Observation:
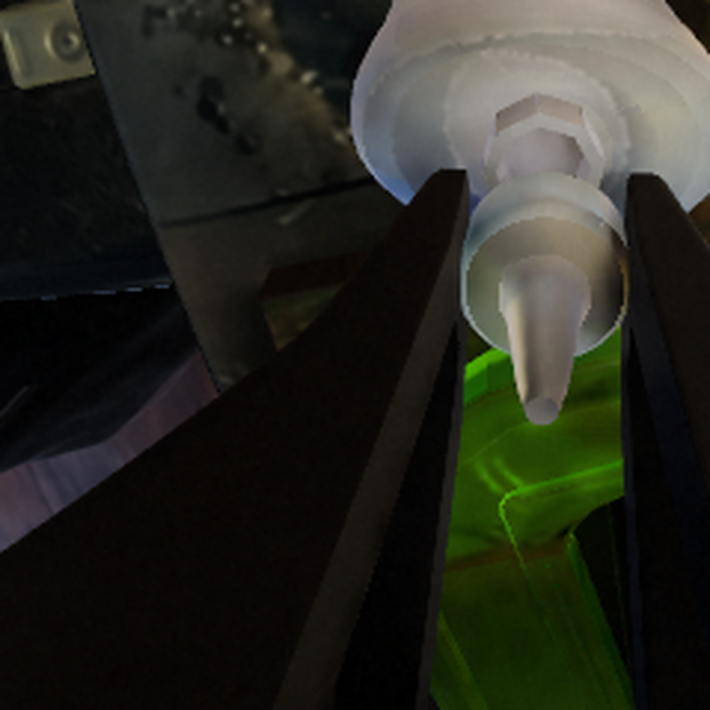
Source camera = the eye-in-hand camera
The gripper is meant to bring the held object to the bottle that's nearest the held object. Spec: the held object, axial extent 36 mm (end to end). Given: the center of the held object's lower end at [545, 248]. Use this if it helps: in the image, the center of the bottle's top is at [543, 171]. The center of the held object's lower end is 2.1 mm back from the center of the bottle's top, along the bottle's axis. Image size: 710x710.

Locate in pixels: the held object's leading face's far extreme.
[550, 322]
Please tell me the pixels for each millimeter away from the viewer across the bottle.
9.3
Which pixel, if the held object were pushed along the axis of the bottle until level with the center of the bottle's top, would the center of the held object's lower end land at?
[545, 240]
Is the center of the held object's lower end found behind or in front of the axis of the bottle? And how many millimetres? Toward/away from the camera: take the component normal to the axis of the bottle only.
Behind, 7.6 mm
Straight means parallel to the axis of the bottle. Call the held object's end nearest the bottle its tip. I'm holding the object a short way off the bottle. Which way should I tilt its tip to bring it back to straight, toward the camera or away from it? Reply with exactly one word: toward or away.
toward
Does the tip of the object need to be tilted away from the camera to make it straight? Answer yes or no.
no
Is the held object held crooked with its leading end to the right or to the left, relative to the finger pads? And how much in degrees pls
0°
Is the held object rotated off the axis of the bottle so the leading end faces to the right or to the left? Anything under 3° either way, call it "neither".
neither
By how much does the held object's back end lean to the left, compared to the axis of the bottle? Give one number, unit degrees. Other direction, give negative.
2
